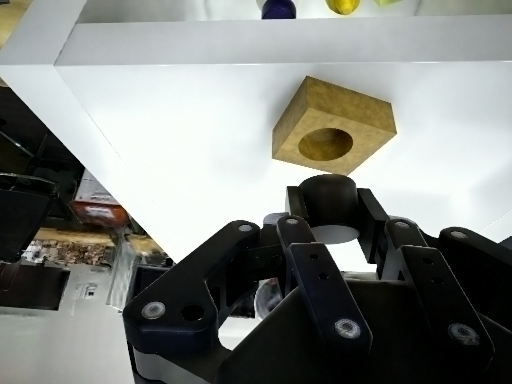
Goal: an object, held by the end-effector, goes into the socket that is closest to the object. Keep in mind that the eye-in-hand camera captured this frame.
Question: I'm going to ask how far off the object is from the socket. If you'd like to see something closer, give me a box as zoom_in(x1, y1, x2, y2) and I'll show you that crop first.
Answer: zoom_in(230, 60, 450, 280)
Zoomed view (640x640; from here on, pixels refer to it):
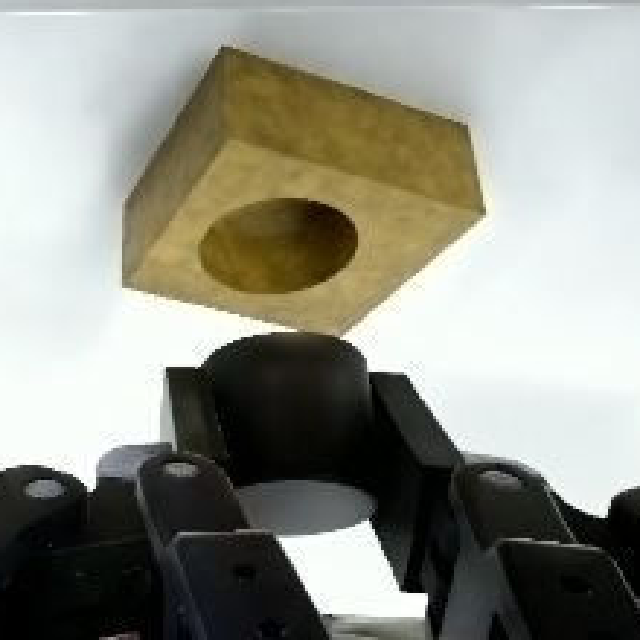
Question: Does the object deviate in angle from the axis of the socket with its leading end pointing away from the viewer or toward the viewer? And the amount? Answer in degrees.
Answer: Toward, 1.3°
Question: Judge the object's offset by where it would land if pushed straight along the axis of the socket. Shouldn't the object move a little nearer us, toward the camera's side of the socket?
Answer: No
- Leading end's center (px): (280, 372)
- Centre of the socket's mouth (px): (276, 249)
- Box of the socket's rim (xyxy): [198, 197, 358, 294]
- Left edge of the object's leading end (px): (195, 377)
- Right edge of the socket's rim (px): (359, 242)
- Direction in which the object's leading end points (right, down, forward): [0.05, -0.89, 0.46]
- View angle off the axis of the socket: 53.4°
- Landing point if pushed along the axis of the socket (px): (271, 235)
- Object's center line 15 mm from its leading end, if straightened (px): (284, 448)
